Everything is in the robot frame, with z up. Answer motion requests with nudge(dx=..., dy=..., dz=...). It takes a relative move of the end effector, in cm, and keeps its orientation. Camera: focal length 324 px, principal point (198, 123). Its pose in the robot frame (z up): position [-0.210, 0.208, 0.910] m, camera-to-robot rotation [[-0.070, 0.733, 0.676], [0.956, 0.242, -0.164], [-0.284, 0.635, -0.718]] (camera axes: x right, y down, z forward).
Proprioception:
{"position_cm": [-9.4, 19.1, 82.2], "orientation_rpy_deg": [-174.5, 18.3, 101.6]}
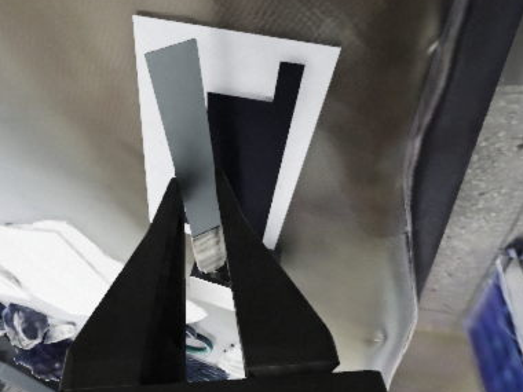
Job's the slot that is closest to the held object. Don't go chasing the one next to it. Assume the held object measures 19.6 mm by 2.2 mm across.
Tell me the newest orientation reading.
[-174.5, 18.3, 101.6]
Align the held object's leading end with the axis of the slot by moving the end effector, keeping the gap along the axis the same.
nudge(dx=0.0, dy=0.2, dz=0.0)
